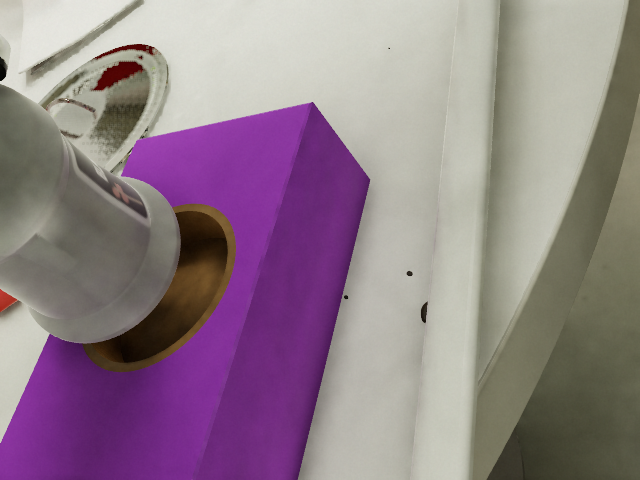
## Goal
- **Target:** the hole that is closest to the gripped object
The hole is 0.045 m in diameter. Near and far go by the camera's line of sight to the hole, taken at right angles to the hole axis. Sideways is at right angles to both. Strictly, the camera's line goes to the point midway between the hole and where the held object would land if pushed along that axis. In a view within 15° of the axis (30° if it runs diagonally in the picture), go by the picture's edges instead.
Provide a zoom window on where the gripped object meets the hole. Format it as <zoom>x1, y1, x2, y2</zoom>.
<zoom>0, 120, 340, 460</zoom>
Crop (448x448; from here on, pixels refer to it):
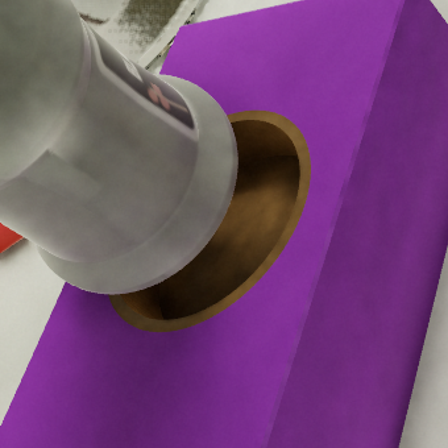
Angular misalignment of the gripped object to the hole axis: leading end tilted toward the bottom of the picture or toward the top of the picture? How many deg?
Up, 3°
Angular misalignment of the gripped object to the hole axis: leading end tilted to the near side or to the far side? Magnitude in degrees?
Far side, 17°
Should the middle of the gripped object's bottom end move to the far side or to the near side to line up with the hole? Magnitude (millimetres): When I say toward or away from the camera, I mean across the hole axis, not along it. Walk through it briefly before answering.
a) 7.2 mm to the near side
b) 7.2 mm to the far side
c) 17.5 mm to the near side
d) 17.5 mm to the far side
Leading end at (136, 184), hole at (204, 214)
Gap along the axis ≈ 11.7 mm
Pushed straight in, it lands at (176, 214)
Its miss has a component of 21.6 px to the far side
Scale that way ≈ 3.01 px/mm
Offset = 21.6 / 3.01 = 7.2 mm
Final answer: a
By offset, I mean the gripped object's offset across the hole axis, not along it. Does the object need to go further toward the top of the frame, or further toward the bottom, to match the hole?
Further toward the top
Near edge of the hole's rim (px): (264, 260)
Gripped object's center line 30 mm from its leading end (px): (37, 120)
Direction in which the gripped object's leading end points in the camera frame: [0.30, 0.38, 0.88]
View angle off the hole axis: 53°
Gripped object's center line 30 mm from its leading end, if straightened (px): (18, 92)
